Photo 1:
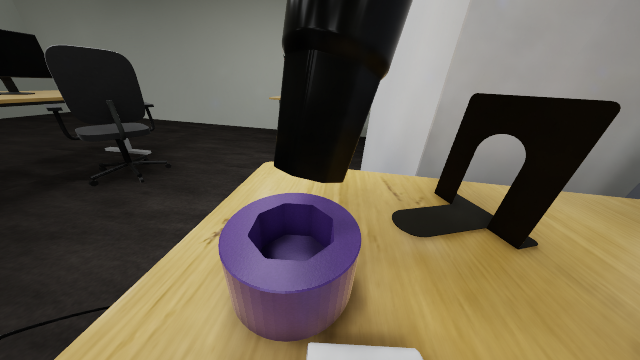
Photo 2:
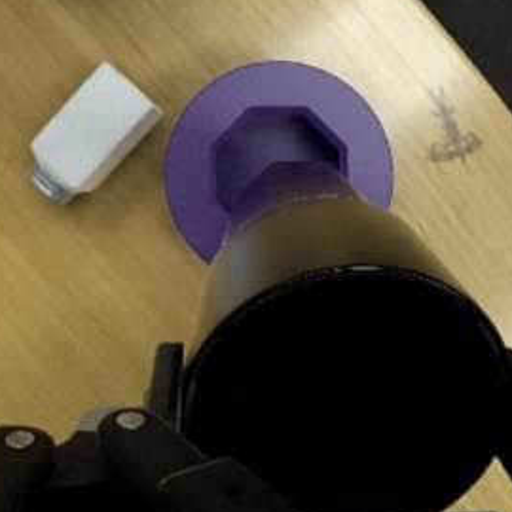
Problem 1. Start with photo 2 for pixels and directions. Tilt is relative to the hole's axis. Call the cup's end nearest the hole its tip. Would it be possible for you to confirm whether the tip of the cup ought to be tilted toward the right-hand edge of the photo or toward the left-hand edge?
It ought to be tilted toward the right-hand edge.

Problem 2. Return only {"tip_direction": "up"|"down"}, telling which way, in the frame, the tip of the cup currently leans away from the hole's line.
{"tip_direction": "up"}

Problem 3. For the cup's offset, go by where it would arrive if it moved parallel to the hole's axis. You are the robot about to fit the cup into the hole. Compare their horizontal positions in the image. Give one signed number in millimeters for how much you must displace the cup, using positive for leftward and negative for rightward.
+7.2 mm

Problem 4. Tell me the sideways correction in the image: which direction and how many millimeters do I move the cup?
Left, 7.2 mm

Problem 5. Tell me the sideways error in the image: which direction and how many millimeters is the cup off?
Right, 7.2 mm

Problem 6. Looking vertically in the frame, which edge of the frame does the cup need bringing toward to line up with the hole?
The top edge

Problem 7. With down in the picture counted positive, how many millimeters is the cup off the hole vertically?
19.6 mm
